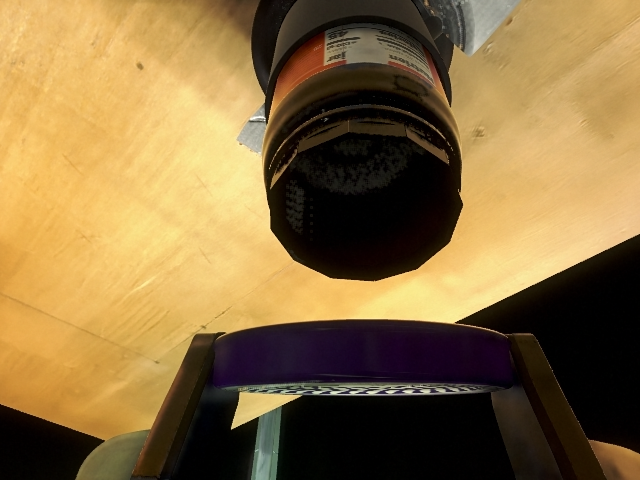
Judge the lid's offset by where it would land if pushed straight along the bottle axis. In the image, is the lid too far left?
Yes
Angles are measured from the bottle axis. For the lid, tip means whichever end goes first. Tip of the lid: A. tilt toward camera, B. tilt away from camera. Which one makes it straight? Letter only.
B
